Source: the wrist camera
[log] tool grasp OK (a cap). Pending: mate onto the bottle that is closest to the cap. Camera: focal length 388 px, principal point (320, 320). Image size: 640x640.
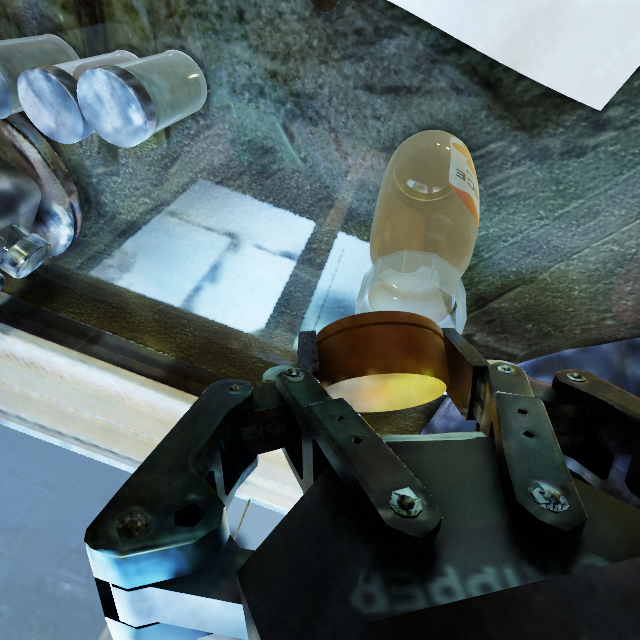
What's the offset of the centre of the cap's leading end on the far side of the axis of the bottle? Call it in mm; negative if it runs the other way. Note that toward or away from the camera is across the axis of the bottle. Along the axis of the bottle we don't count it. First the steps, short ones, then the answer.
Leading end at (376, 341), bottle at (407, 321)
Gap along the axis ≈ 13.3 mm
Pushed straight on, it lands at (380, 320)
Its miss has a component of 3.7 px away from the camera
Scale that way ≈ 1.7 px/mm
Offset = 3.7 / 1.7 = 2.2 mm
=> 2.2
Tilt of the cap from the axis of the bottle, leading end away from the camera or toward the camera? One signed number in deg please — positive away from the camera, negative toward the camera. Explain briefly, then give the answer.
If it were straight, the cap would be seen about 45° from end-on
It's seen about 65° from end-on
Its back end leans 65 - 45 = 20° away from the camera, so its leading end points toward the camera
=> -20
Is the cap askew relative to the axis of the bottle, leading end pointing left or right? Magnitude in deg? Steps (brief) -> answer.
Leading end at (376, 341)
20 mm back along its center line: (380, 386)
If it were straight, that would be at (368, 376)
The difference has a component of 13.2 px right
At about 2.59 px/mm, that's 13.2 / 2.59 = 5.1 mm
Its back end leans asin(5.1 / 20) = 15° that way, so its leading end points left
=> 15 degrees left
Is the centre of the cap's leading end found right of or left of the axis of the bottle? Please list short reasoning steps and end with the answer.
Leading end at (376, 341), bottle at (407, 321)
Gap along the axis ≈ 13.3 mm
Pushed straight on, it lands at (380, 320)
Its miss has a component of 27.2 px left
Scale that way ≈ 2.3 px/mm
Offset = 27.2 / 2.3 = 11.8 mm
=> Left
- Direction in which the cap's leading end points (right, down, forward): [-0.03, -0.87, 0.49]
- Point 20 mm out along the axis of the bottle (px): (403, 353)
